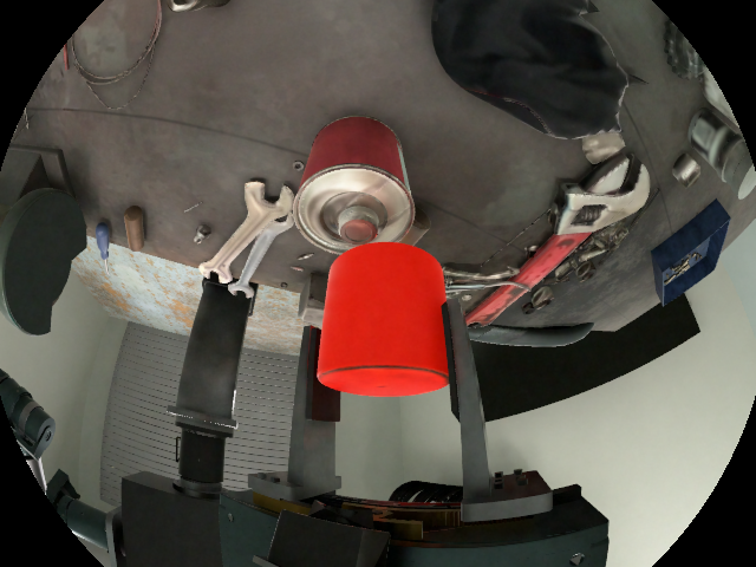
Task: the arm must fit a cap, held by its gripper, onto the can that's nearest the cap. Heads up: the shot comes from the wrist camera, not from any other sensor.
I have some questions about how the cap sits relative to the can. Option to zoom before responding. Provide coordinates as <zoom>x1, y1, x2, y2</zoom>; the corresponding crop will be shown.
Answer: <zoom>250, 160, 540, 450</zoom>
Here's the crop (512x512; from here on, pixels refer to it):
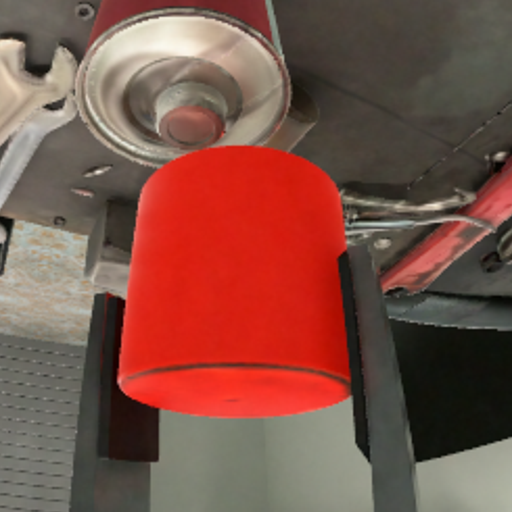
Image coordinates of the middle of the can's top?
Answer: (190, 128)
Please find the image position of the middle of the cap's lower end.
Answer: (240, 214)
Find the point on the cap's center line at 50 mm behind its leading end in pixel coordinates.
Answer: (238, 392)
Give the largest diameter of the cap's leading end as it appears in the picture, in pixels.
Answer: 201 px
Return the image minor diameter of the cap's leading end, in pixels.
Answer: 118 px
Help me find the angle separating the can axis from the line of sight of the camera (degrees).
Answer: 45 degrees
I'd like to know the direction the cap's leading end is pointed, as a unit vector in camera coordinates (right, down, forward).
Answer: [0.02, -0.82, 0.57]
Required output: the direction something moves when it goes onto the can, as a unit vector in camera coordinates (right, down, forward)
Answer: [-0.03, -0.83, 0.56]
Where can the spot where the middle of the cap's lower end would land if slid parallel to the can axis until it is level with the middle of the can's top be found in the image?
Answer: (235, 136)
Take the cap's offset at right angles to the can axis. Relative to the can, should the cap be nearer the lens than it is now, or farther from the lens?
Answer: Nearer
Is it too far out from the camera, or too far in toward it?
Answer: Too far out from the camera, 4.2 mm.
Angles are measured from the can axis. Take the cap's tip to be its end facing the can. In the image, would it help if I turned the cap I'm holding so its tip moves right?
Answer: No
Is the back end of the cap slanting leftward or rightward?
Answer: It slants leftward.
